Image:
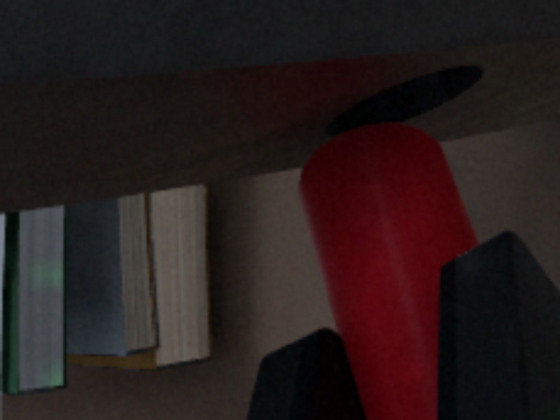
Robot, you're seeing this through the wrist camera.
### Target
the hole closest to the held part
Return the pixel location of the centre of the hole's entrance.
(405, 102)

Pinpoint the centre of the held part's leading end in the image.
(367, 163)

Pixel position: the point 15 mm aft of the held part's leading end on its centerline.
(408, 289)

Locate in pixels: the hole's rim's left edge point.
(324, 133)

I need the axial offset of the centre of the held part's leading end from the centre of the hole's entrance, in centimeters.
0.44

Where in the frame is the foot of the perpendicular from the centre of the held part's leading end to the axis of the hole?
(421, 142)

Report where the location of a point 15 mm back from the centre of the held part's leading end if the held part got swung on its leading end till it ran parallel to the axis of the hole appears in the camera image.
(422, 302)

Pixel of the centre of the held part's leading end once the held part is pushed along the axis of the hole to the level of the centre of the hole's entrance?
(351, 123)

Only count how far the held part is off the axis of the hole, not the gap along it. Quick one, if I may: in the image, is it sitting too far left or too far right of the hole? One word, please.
left

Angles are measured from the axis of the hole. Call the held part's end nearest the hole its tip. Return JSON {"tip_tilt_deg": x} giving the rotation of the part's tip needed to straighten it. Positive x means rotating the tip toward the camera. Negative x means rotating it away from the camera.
{"tip_tilt_deg": 24}

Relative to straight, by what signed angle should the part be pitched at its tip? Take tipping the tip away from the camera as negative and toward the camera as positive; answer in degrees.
+24°

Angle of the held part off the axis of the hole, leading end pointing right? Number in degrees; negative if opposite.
+2
